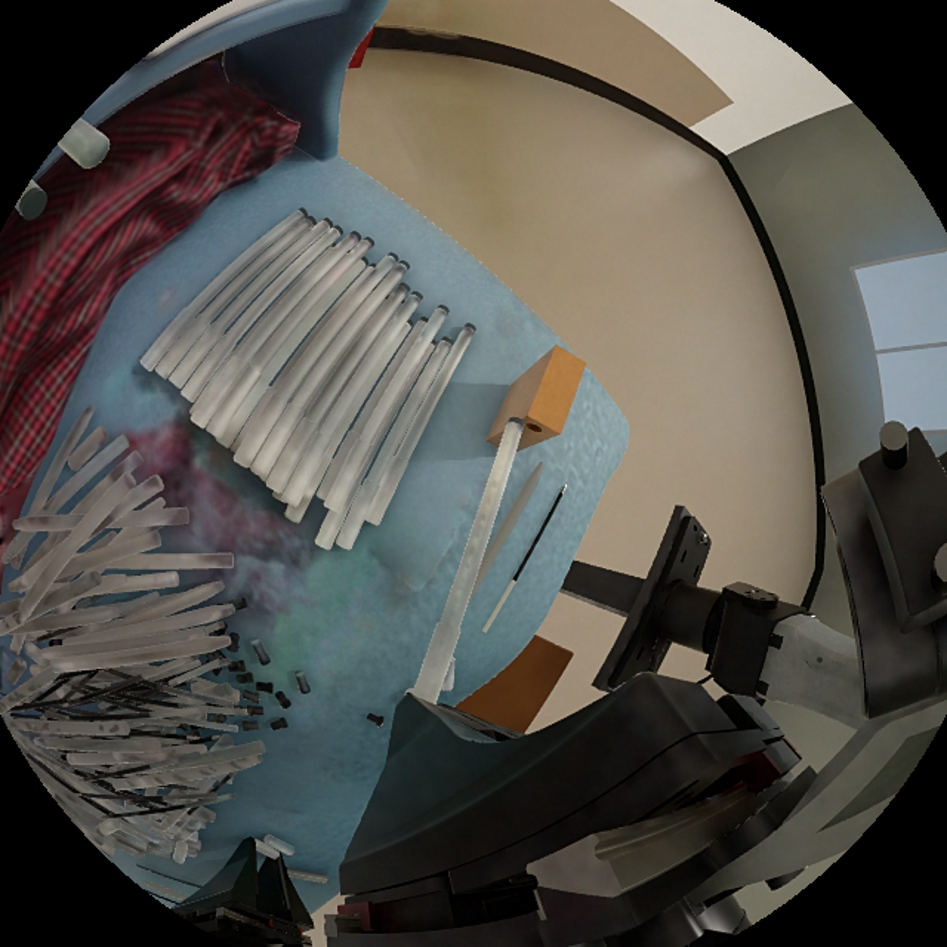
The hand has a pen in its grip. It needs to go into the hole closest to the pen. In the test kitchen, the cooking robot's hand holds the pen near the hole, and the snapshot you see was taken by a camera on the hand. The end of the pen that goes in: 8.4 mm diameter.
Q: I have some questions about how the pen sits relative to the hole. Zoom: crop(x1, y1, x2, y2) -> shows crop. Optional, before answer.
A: crop(440, 350, 590, 500)
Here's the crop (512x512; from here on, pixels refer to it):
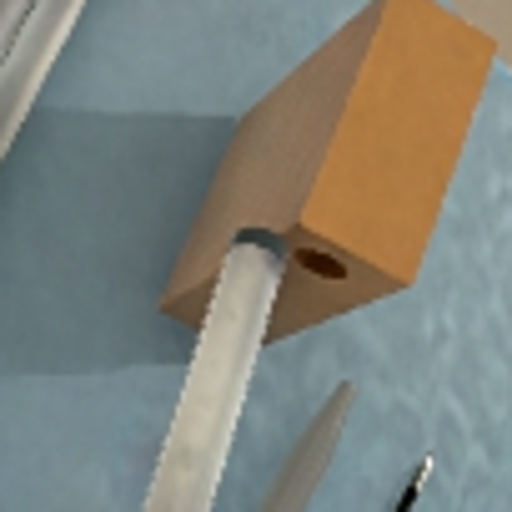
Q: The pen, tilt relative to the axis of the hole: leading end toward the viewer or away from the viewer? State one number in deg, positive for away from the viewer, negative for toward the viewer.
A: 13
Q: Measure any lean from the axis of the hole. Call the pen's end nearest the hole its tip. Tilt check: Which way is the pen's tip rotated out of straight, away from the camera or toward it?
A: The tip is rotated 13° away from the camera.
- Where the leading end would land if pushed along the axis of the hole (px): [267, 225]
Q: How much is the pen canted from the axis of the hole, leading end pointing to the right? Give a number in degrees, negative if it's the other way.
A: -5
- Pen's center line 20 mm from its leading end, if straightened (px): [211, 359]
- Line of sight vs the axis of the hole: 68°
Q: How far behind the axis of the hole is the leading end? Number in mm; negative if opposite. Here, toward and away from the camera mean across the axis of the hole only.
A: -6.2
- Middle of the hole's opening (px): [320, 264]
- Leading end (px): [261, 240]
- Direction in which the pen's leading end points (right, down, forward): [0.30, -0.85, 0.42]
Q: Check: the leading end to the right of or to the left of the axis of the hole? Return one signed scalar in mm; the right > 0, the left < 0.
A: -9.7
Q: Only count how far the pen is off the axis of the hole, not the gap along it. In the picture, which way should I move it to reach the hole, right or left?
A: right
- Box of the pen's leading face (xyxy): [233, 222, 289, 258]
